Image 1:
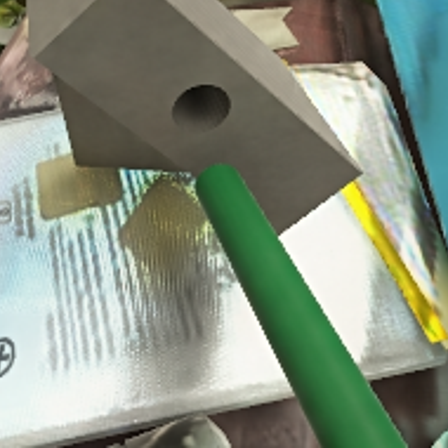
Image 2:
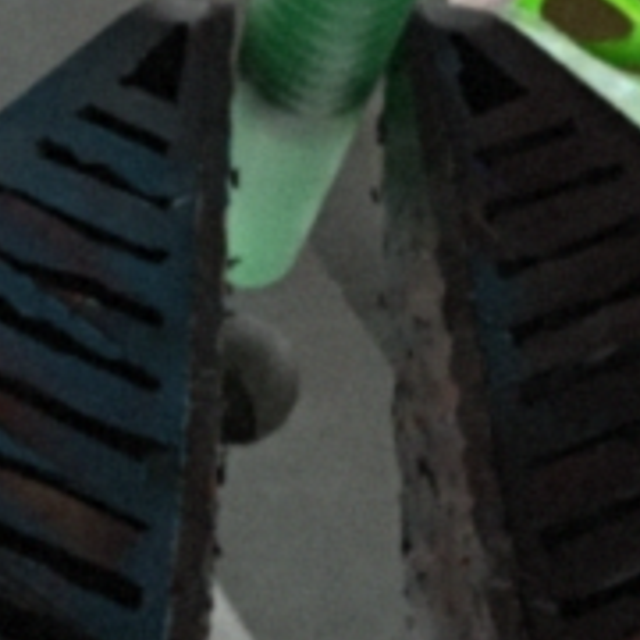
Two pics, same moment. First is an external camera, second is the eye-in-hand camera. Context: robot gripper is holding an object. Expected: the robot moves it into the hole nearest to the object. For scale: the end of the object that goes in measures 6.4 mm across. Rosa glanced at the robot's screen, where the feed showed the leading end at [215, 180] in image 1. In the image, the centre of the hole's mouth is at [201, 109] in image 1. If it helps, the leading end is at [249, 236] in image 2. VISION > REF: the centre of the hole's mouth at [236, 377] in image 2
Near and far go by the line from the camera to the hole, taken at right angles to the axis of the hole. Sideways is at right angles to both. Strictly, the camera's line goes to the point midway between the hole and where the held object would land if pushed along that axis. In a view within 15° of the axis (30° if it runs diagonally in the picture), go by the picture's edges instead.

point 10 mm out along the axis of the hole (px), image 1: [226, 165]
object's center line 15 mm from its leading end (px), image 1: [270, 278]
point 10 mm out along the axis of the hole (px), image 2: [255, 355]
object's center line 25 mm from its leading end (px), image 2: [266, 184]
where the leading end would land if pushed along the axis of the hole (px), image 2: [240, 249]
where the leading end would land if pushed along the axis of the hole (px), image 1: [204, 153]
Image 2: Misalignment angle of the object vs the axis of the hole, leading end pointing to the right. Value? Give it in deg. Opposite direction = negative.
5
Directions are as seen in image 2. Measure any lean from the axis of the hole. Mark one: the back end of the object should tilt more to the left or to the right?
right
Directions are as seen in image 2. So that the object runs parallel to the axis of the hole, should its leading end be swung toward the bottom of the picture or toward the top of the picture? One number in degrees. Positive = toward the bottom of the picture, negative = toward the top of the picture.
3
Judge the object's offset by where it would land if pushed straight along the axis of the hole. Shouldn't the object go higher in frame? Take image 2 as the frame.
No
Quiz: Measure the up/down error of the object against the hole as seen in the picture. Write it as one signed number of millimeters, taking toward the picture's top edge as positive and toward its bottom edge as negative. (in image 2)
+8 mm
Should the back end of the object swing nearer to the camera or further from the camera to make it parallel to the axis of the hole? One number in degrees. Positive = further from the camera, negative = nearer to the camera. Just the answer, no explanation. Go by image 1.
2
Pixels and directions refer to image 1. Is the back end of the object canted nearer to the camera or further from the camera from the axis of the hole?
nearer
